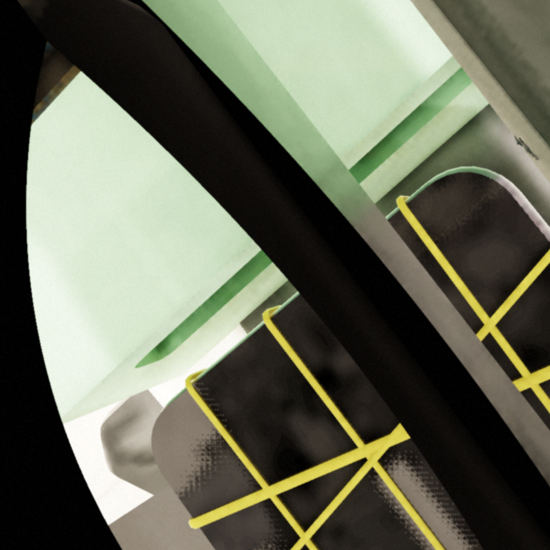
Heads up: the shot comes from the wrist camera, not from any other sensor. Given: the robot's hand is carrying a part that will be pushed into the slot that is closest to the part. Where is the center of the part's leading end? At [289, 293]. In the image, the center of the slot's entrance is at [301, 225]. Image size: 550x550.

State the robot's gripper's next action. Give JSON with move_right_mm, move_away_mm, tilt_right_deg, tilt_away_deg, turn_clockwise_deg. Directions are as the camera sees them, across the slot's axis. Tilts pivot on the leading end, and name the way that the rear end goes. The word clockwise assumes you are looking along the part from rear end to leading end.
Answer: {"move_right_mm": 8.0, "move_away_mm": -0.2, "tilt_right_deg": 0, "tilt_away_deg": 0, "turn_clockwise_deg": -1}
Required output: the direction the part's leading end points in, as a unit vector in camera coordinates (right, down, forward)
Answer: [-0.60, -0.79, 0.11]
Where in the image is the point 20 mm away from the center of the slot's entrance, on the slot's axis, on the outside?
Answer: [377, 323]
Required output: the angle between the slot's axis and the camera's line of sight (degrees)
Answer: 77
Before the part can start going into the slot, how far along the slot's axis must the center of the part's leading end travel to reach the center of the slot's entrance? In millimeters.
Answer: 7.6 mm
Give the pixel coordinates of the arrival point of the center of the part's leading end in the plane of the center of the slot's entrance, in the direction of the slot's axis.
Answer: [261, 256]
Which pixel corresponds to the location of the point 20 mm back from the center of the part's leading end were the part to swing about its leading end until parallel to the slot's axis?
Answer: [366, 393]
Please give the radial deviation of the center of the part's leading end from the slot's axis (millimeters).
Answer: 8.0
